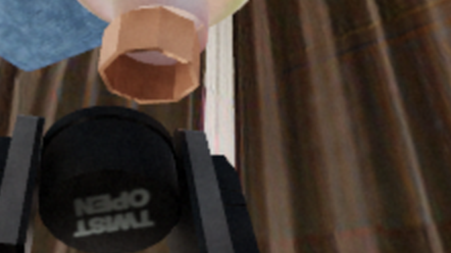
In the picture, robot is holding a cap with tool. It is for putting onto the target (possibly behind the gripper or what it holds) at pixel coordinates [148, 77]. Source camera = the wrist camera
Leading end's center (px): (107, 156)
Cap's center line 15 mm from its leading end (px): (107, 207)
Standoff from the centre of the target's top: 25 mm
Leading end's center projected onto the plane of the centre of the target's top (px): (119, 71)
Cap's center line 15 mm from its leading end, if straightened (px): (98, 217)
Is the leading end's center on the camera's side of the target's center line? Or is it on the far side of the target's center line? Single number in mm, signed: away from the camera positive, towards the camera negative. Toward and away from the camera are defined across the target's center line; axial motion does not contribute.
-1
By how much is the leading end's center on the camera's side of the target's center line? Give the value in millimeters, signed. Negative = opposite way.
1
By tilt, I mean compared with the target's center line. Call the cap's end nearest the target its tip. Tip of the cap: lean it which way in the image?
Right
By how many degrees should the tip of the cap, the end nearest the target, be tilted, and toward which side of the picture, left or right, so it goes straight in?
7° to the right
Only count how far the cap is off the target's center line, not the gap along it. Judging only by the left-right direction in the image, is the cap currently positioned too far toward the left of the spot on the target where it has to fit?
Yes
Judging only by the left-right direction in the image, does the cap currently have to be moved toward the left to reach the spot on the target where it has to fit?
No
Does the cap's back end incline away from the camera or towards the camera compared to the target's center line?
Towards
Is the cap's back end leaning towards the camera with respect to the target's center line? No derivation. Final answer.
Yes
